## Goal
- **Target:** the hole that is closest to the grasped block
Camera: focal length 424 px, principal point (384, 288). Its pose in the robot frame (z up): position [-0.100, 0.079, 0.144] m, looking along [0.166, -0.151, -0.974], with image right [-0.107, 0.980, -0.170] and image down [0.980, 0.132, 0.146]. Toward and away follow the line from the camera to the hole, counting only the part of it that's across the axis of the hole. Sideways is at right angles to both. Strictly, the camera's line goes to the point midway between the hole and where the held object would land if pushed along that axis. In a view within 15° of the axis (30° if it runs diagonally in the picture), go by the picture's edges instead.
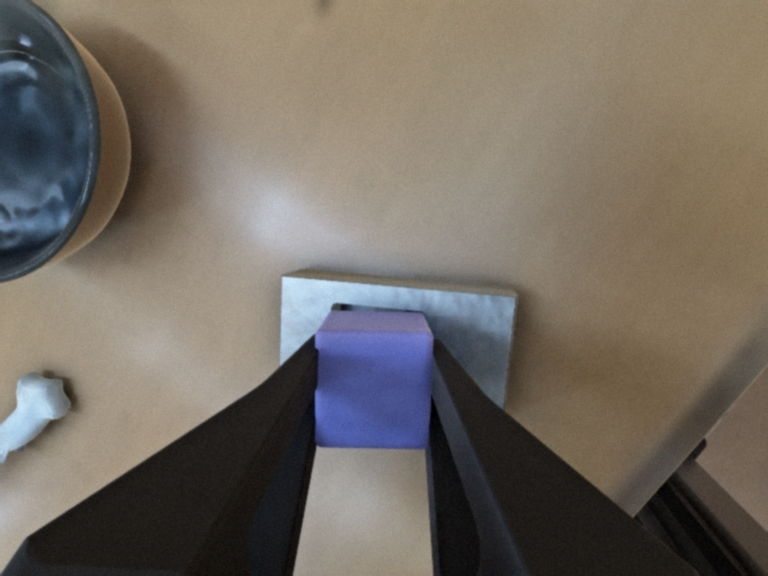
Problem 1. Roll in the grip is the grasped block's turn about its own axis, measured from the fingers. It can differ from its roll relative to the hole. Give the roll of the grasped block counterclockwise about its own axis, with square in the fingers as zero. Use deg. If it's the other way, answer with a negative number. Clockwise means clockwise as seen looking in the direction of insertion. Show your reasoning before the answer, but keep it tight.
Across its leading end, its midline runs from (328, 358) to (421, 360)
Square in the fingers, that would run from (328, 356) to (421, 362)
So it's rolled about 2° counterclockwise
So: +2

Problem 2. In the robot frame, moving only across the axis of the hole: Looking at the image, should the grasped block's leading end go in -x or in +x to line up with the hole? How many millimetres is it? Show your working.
Move right ≈ -0.3 mm, along [0.41, 0.91, 0.00]
Move away from the camera ≈ 0.5 mm, along [0.91, -0.41, 0.00]
x: -0.3 × 0.41 + 0.5 × 0.91 = 0.3 mm
So: +x, 0.3 mm

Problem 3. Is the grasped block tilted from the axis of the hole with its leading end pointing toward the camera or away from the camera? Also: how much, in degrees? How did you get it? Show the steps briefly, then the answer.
Leading end at (375, 359)
20 mm back along its center line: (373, 383)
If it were straight, that would be at (360, 383)
The difference has a component of 6.9 px toward the camera
At about 3.63 px/mm, that's 6.9 / 3.63 = 1.9 mm
Its rear end leans asin(1.9 / 20) = 5° that way, so its leading end points away from the camera
So: away, 5°

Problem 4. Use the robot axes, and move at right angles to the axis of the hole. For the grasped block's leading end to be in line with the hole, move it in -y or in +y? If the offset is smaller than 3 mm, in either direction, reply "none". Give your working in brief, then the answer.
Move right ≈ -0.3 mm, along [0.41, 0.91, 0.00]
Move away from the camera ≈ 0.5 mm, along [0.91, -0.41, 0.00]
y: -0.3 × 0.91 + 0.5 × -0.41 = -0.5 mm
So: none

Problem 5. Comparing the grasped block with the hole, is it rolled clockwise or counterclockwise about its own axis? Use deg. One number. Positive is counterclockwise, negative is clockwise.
+2

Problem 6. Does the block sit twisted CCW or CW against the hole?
It sits twisted 2° CCW.

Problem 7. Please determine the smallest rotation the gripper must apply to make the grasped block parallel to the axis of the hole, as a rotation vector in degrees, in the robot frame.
[10, 2, 0]

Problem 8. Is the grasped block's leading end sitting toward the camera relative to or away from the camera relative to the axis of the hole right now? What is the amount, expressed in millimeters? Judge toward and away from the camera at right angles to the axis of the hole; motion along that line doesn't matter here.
toward, 0.5 mm

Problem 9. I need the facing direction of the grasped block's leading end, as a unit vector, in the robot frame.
[0.03, -0.17, -0.99]

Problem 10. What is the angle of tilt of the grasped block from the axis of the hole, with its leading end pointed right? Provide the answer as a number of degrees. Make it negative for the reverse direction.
-8
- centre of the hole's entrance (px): (375, 357)
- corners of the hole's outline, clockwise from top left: (331, 302), (427, 311), (419, 411), (326, 398)
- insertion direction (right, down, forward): [0.17, -0.15, 0.97]
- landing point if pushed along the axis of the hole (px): (377, 356)
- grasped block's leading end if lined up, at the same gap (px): (373, 360)
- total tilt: 10°
